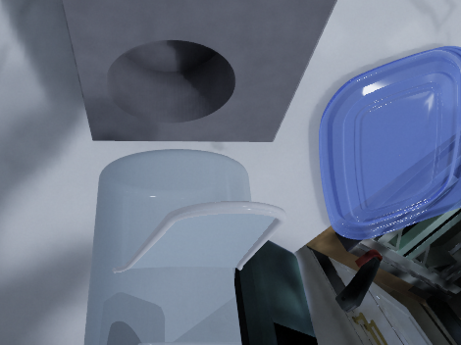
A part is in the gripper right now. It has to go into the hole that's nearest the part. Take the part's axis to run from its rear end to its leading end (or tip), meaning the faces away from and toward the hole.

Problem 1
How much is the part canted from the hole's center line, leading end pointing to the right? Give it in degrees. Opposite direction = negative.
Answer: 0
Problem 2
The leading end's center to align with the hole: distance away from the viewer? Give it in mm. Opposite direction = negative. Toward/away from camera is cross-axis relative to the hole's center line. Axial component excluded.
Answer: +3
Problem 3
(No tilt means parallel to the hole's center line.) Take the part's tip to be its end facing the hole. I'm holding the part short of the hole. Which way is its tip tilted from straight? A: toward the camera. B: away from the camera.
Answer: A
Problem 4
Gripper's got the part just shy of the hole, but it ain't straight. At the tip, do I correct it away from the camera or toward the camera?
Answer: Away
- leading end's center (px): (173, 172)
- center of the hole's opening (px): (170, 86)
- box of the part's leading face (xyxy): [101, 146, 245, 192]
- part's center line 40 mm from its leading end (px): (175, 317)
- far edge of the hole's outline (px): (171, 123)
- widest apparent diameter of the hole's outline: 130 px
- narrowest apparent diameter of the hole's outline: 82 px
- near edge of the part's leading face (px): (173, 145)
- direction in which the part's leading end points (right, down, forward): [-0.02, -0.89, 0.45]
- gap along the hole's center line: 37 mm
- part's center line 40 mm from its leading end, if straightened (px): (176, 315)
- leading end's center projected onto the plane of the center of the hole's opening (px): (172, 81)
